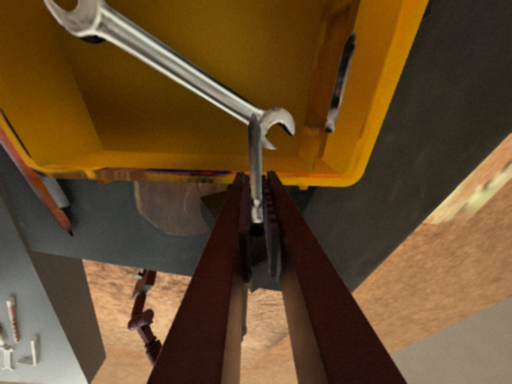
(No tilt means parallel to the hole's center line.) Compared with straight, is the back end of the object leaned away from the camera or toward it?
Away from the camera

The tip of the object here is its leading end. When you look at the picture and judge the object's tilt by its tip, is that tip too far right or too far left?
The tip is too far right.

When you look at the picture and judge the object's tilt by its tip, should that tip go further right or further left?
The tip should go further left.

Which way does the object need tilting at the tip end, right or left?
Left
